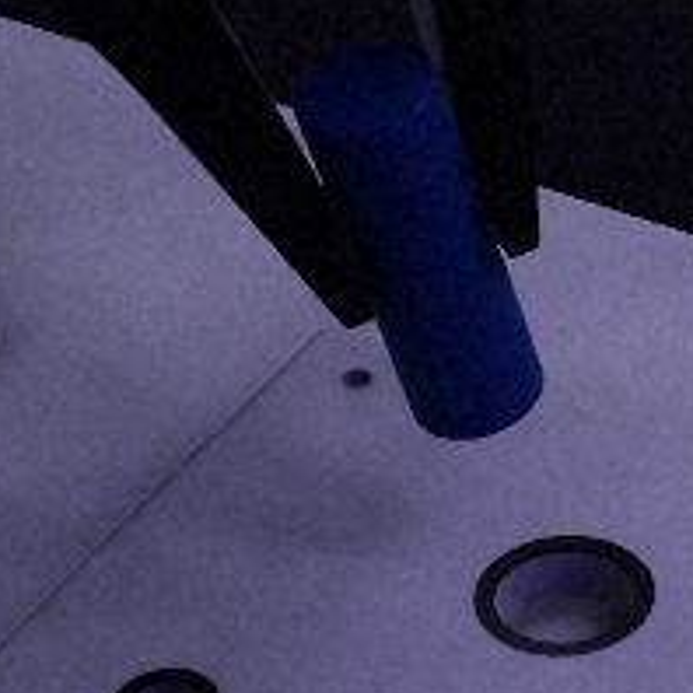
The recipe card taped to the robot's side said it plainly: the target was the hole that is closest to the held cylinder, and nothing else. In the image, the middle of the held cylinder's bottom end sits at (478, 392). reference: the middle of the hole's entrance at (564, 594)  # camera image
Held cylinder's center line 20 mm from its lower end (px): (433, 273)
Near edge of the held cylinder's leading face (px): (482, 441)
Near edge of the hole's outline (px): (568, 642)
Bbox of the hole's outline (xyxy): [494, 548, 635, 642]
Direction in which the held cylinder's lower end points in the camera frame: [0.15, 0.69, 0.71]
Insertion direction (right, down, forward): [-0.03, 0.78, 0.62]
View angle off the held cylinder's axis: 47 degrees
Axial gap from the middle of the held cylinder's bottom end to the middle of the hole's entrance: 28.5 mm
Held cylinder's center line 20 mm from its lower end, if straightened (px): (467, 258)
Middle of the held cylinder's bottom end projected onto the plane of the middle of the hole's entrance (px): (493, 573)

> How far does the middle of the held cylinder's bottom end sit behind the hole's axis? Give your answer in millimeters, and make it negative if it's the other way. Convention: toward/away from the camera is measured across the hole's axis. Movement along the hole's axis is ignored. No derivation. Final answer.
5.0

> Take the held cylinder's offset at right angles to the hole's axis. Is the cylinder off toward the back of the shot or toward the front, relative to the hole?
Toward the back

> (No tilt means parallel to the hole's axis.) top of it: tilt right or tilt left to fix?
right

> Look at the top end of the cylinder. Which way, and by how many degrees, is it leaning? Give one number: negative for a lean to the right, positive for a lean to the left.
+11°

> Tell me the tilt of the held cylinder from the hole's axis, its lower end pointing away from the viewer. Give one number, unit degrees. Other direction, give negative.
6

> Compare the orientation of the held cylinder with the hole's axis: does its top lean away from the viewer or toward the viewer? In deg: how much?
6 degrees toward

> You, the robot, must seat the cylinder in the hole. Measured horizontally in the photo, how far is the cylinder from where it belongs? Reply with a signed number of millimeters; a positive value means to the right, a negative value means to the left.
-8.4 mm

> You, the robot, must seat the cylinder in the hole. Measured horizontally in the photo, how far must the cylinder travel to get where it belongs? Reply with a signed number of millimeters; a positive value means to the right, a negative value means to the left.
+8.4 mm
